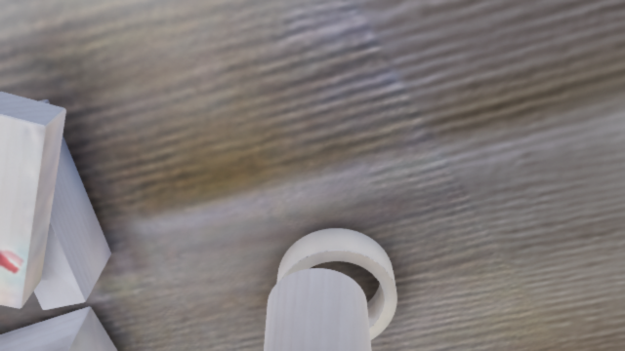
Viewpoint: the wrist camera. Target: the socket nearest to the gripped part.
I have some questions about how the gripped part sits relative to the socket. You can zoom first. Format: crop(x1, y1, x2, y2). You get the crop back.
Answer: crop(210, 121, 440, 351)
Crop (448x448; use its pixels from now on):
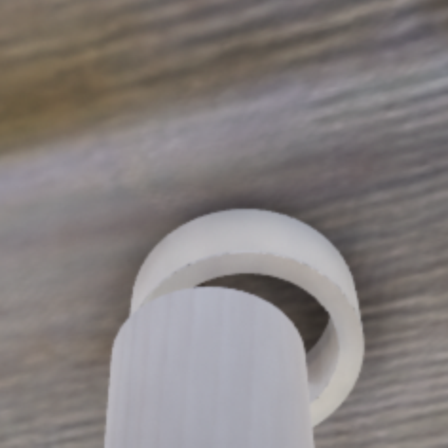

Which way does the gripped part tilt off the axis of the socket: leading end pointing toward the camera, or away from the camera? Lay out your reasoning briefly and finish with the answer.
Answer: If it were straight, the gripped part would be seen about 36° from end-on
It's seen about 43° from end-on
Its tail end leans 43 - 36 = 7° away from the camera, so its leading end points toward the camera
=> toward

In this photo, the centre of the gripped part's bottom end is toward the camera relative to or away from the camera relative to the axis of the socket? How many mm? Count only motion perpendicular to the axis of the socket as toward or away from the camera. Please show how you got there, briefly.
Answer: Leading end at (208, 360), socket at (245, 352)
Gap along the axis ≈ 21.8 mm
Pushed straight in, it lands at (208, 284)
Its miss has a component of 68.2 px toward the camera
Scale that way ≈ 4.8 px/mm
Offset = 68.2 / 4.8 = 14.2 mm
=> 14.2 mm toward

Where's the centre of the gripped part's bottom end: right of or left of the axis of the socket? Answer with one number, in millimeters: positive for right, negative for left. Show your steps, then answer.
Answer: Leading end at (208, 360), socket at (245, 352)
Gap along the axis ≈ 21.8 mm
Pushed straight in, it lands at (208, 284)
Its miss has a component of 35.6 px left
Scale that way ≈ 5.74 px/mm
Offset = 35.6 / 5.74 = 6.2 mm
=> -6.2
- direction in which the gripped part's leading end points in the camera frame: [0.00, -0.54, 0.84]
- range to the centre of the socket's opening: 23.6 cm
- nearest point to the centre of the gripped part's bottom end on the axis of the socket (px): (248, 432)
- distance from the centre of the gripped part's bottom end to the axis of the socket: 15.5 mm
